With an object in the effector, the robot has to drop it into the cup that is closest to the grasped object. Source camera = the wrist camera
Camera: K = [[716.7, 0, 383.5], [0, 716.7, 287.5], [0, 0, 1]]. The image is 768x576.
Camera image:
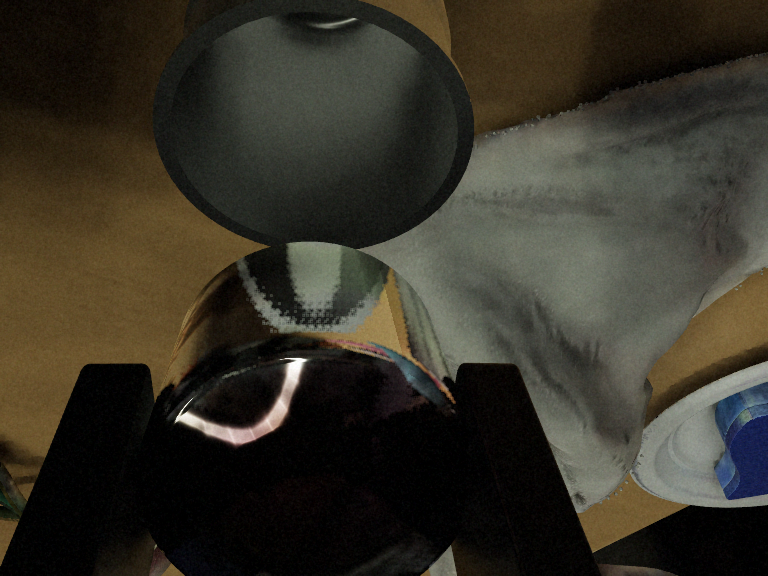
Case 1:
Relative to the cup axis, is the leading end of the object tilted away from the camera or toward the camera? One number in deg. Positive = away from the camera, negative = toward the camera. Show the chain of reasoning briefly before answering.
If it were straight, the object would be seen about 56° from end-on
It's seen about 29° from end-on
Its rear end leans 56 - 29 = 27° toward the camera, so its leading end points away from the camera
=> 27
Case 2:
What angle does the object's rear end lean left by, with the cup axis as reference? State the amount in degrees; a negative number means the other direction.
-1
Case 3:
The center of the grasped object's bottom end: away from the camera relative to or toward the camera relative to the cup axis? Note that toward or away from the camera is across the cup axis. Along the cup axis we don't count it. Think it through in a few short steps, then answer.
Leading end at (309, 361), cup at (316, 143)
Gap along the axis ≈ 45.2 mm
Pushed straight in, it lands at (316, 160)
Its miss has a component of 17.1 px away from the camera
Scale that way ≈ 4.26 px/mm
Offset = 17.1 / 4.26 = 4.0 mm
=> away
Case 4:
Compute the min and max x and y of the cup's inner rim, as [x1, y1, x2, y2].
[171, 10, 457, 240]
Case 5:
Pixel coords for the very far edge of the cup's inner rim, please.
(312, 241)
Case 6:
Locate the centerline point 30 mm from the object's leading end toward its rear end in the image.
(308, 495)
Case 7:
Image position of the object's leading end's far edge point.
(306, 466)
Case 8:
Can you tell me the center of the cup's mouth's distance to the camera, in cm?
13.4 cm
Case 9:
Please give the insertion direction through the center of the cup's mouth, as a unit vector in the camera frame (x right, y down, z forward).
[-0.04, -0.76, 0.64]
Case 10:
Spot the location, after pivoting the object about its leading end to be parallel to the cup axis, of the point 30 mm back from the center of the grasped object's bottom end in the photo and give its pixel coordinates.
(302, 569)
